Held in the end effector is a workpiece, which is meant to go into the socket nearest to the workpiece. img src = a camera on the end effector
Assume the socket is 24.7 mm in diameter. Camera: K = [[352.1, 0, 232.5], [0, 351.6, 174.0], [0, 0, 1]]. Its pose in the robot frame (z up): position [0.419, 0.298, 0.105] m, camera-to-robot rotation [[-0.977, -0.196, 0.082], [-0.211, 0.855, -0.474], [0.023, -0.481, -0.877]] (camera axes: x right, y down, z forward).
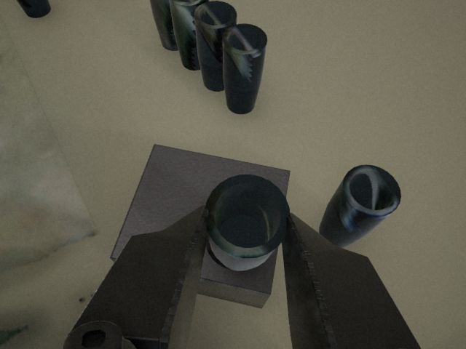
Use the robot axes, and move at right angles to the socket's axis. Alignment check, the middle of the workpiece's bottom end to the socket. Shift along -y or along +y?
-y
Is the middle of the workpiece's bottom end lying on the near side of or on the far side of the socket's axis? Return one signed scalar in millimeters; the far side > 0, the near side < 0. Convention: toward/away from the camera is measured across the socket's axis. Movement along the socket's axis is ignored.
-3.5
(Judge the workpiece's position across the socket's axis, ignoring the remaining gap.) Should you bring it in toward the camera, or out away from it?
Out away from it
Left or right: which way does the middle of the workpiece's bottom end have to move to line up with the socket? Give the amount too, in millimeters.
2.1 mm left
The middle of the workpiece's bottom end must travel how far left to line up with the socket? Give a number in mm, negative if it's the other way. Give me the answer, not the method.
2.1
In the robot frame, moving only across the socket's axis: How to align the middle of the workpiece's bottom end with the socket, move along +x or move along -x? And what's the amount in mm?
2.4 mm +x
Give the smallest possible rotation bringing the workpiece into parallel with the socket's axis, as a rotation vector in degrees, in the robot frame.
[7, 2, 0]
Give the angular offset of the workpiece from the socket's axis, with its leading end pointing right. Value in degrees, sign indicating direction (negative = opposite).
-1
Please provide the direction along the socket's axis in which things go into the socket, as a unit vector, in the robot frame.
[0.00, 0.00, -1.00]
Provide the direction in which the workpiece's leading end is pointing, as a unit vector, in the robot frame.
[0.03, -0.12, -0.99]
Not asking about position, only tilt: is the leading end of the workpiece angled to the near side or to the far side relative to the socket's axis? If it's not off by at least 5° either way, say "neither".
far side
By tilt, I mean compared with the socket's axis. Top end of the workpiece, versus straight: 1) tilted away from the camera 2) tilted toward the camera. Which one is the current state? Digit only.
2
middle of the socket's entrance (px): [235, 239]
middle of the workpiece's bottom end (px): [239, 247]
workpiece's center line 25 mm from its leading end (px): [242, 234]
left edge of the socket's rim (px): [205, 236]
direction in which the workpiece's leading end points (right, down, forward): [-0.03, 0.37, 0.93]
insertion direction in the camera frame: [-0.02, 0.48, 0.88]
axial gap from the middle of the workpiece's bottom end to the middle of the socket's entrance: 1.3 mm
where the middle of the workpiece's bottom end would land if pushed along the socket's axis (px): [239, 248]
